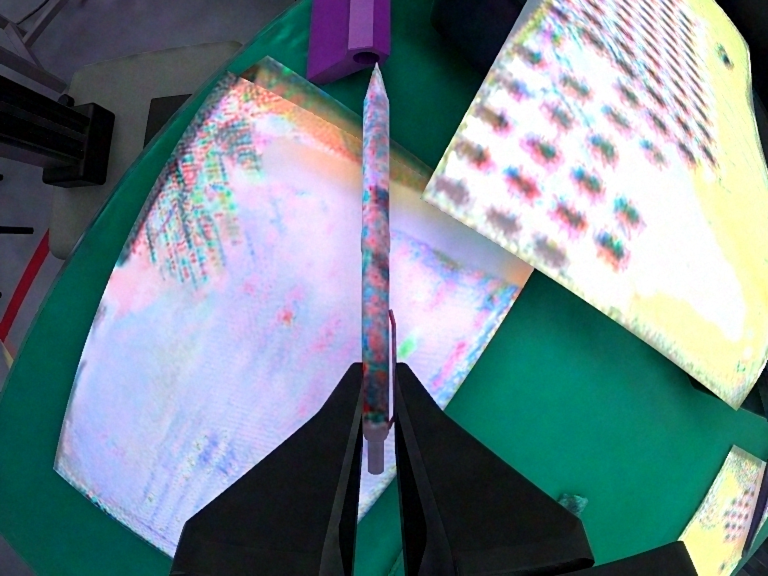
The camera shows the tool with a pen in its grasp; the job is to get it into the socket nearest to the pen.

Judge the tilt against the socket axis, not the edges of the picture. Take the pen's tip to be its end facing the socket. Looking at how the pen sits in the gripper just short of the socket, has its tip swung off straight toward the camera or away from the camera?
Its tip has swung 6° away from the camera.

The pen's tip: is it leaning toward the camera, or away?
away

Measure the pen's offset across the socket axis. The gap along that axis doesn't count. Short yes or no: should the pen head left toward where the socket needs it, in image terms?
Yes
